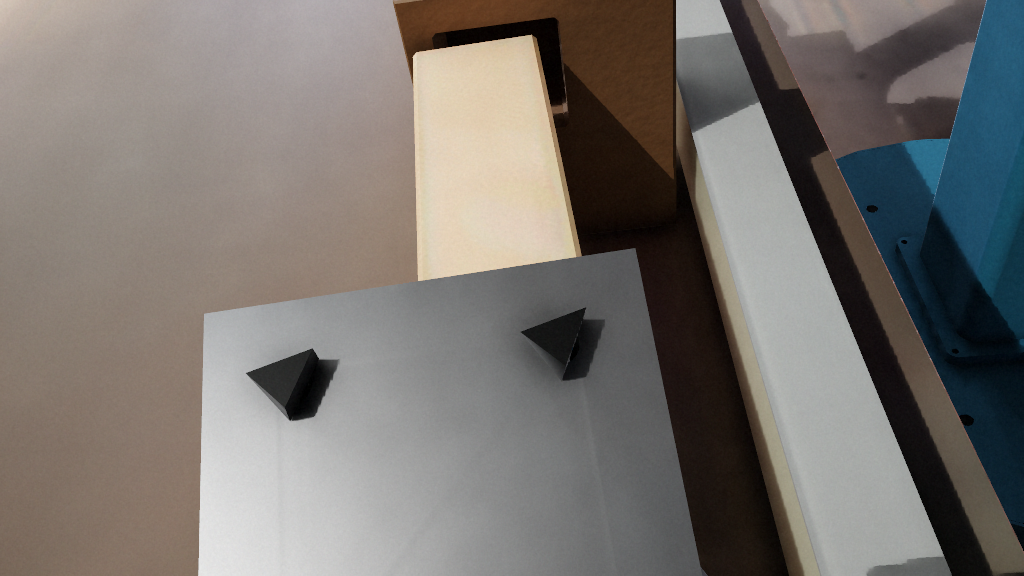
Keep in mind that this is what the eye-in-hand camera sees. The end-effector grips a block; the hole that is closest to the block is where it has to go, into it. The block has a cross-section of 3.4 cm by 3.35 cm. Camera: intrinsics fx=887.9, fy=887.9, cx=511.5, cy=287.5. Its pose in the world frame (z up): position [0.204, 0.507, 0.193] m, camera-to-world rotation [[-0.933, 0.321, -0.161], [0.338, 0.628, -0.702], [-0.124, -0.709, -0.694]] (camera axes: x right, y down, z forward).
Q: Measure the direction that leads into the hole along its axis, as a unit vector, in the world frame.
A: [-0.31, -0.95, 0.00]

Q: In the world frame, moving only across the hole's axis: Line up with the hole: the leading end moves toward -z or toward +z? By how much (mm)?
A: 2 mm +z

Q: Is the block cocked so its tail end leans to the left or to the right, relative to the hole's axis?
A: Right

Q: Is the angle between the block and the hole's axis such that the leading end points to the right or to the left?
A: Left

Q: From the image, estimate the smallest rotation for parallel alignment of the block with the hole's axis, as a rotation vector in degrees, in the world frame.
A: [2, -1, -3]

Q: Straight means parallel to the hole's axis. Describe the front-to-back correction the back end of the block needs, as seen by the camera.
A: Leaning toward the camera

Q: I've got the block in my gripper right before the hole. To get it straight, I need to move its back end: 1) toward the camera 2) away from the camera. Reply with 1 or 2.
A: 1

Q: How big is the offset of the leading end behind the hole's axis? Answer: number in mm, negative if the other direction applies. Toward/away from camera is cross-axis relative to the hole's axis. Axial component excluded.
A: 2

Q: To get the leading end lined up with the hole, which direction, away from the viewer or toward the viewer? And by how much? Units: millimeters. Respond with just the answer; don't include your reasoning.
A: 2 mm toward

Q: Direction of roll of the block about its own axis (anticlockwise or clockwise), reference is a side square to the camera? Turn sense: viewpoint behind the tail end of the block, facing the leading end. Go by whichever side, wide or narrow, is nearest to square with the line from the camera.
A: Anticlockwise

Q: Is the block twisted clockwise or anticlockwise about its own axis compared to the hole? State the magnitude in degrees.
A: 1° clockwise

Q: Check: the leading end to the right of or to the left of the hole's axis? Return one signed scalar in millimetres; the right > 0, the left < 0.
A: -6

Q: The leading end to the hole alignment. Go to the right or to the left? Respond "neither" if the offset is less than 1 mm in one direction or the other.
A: Right
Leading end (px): (482, 95)
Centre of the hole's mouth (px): (503, 82)
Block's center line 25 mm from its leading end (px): (488, 149)
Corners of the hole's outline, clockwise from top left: (430, 33), (558, 16), (569, 126), (453, 141)
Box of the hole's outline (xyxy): [430, 16, 569, 141]
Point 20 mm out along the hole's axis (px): (505, 122)
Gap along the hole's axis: 3 mm
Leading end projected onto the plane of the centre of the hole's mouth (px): (482, 89)
